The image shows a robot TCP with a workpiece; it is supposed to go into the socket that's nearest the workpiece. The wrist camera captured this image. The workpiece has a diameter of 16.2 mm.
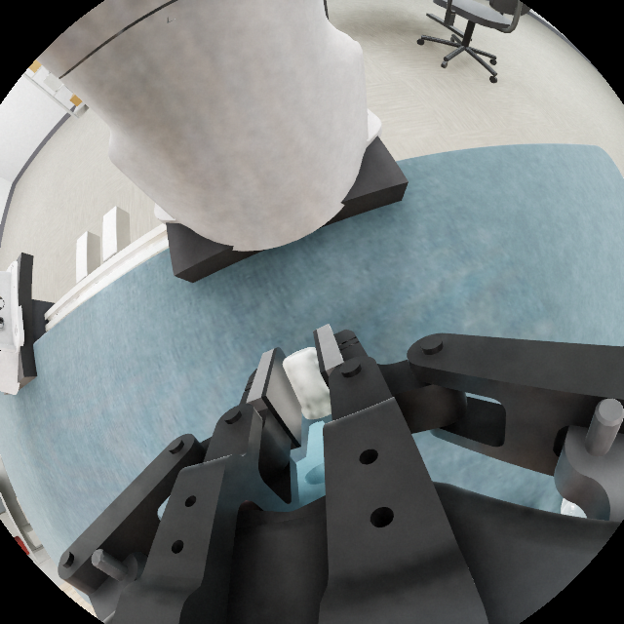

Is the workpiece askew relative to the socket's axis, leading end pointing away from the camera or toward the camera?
Away
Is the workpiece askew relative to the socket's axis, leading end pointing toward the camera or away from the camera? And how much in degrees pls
Away, 10°
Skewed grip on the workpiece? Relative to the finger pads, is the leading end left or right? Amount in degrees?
Left, 1°
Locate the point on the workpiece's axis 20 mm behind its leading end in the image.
(301, 361)
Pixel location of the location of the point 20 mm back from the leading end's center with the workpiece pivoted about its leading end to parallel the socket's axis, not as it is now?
(302, 359)
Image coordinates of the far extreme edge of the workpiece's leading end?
(319, 401)
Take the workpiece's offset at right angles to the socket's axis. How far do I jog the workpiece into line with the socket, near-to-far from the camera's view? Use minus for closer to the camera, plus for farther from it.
-2.3 mm
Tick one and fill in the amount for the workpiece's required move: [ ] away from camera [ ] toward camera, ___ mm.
Toward camera, 2.3 mm
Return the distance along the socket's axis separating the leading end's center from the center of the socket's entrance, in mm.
23.5 mm
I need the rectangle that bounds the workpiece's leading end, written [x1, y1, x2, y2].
[304, 396, 343, 419]
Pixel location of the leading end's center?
(323, 407)
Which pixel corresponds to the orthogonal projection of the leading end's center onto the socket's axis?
(300, 419)
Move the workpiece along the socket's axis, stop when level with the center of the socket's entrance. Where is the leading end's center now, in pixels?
(347, 458)
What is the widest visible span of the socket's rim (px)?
46 px
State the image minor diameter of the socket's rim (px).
19 px
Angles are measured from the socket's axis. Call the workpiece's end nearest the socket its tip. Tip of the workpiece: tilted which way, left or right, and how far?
2° to the right
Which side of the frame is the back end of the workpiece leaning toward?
Left
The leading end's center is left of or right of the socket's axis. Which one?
Right
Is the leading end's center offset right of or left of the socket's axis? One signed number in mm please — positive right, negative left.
9.8
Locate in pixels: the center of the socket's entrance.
(325, 471)
